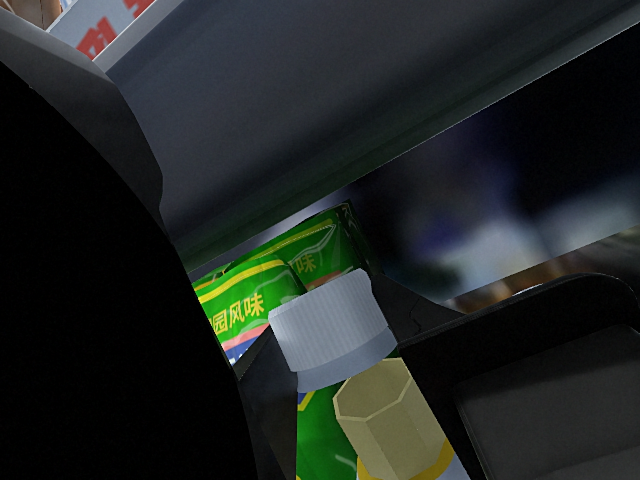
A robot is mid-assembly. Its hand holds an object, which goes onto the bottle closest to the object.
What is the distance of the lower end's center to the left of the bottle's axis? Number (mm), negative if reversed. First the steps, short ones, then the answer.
Lower end at [348, 362], bottle at [372, 386]
Gap along the axis ≈ 11.2 mm
Pushed straight on, it lands at [364, 390]
Its miss has a component of 7.9 px left
Scale that way ≈ 3.0 px/mm
Offset = 7.9 / 3.0 = 2.6 mm
=> 2.6

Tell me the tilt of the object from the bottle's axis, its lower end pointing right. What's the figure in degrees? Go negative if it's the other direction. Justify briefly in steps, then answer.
Lower end at [348, 362]
20 mm back along its center line: [323, 306]
If it were straight, that would be at [319, 311]
The difference has a component of 5.1 px right
At about 3.01 px/mm, that's 5.1 / 3.01 = 1.7 mm
Its back end leans asin(1.7 / 20) = 5° that way, so its lower end points left
=> -5

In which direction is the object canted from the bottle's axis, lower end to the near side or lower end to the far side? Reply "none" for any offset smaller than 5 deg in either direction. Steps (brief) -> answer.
If it were straight, the object would be seen about 65° from end-on
It's seen about 78° from end-on
Its back end leans 78 - 65 = 13° to the far side, so its lower end points to the near side
=> Near side
